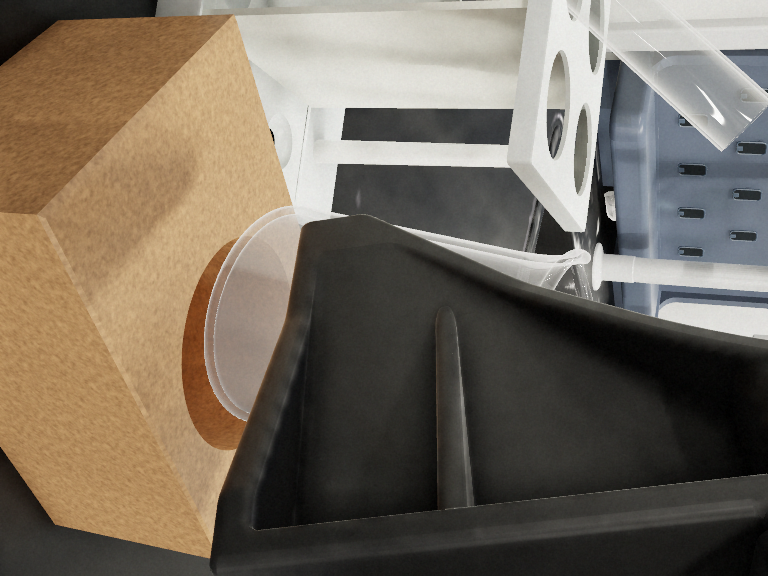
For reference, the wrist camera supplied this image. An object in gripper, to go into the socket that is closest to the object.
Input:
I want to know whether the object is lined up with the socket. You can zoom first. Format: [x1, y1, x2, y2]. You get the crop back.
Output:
[0, 80, 470, 550]
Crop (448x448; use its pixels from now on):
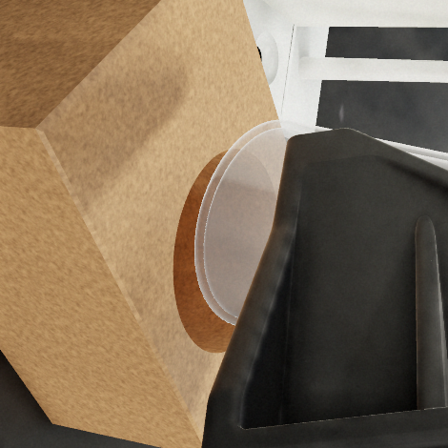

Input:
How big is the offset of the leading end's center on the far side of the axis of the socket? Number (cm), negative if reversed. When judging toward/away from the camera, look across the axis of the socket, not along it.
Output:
-0.5

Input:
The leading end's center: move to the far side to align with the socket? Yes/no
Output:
yes

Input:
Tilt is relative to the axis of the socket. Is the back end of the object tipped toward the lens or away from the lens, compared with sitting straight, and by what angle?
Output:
Toward the lens, 4°

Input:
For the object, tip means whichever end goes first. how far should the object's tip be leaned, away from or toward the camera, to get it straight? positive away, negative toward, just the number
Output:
-4°

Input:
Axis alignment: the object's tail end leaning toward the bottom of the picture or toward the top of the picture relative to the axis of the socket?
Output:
down
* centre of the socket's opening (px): (231, 250)
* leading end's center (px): (253, 219)
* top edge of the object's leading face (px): (276, 122)
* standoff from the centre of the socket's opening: 0.7 cm
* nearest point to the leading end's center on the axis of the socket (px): (261, 253)
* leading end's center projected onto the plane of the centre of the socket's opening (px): (223, 216)
